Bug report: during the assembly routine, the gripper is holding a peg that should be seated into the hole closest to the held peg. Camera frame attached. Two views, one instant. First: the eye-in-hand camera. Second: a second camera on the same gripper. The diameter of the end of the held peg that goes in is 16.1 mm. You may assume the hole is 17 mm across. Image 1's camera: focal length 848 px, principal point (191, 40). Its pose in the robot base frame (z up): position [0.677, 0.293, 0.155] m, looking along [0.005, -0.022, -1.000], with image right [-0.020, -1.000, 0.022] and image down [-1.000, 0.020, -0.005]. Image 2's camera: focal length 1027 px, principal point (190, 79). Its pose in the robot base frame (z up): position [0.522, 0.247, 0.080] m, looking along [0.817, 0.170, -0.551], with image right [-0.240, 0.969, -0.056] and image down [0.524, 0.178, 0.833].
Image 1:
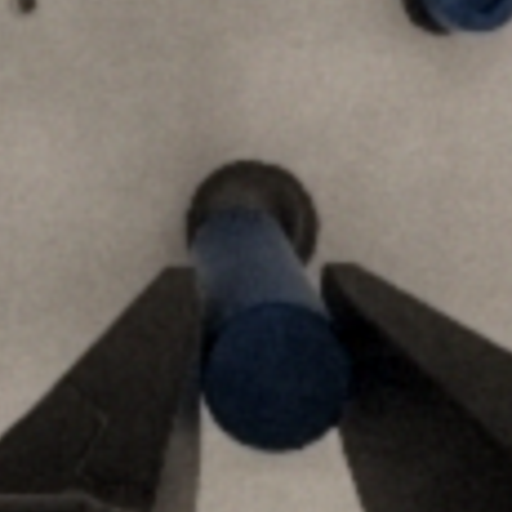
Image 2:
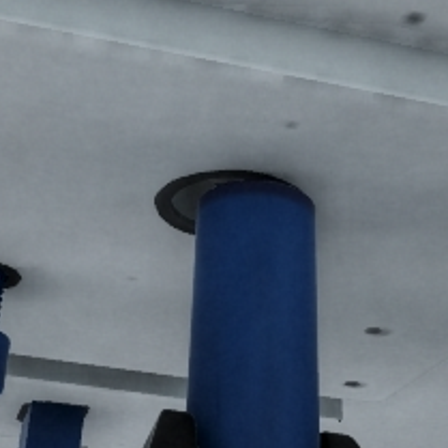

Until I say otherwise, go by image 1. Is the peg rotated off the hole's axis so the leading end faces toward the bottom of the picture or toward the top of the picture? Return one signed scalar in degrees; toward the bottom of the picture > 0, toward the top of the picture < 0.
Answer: 0
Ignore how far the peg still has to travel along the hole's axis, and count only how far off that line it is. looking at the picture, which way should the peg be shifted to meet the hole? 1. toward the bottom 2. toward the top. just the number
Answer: 2
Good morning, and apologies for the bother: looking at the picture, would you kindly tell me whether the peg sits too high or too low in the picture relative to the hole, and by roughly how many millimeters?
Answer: Too low, by 4.1 mm
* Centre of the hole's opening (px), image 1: (252, 227)
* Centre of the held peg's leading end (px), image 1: (239, 254)
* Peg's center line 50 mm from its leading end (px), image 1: (277, 376)
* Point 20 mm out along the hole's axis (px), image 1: (266, 258)
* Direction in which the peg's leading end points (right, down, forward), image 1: [-0.02, 0.00, 1.00]
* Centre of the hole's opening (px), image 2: (232, 207)
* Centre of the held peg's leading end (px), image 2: (256, 206)
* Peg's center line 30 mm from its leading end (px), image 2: (251, 431)
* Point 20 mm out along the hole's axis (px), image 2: (227, 348)
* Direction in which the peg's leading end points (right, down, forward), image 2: [0.05, -0.83, 0.56]
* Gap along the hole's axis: 1.2 mm
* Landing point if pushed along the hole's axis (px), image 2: (256, 197)
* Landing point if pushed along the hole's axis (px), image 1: (239, 252)
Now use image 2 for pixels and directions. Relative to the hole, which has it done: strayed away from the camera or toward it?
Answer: toward
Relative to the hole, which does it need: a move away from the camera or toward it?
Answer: away
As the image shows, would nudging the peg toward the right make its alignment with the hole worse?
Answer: Yes
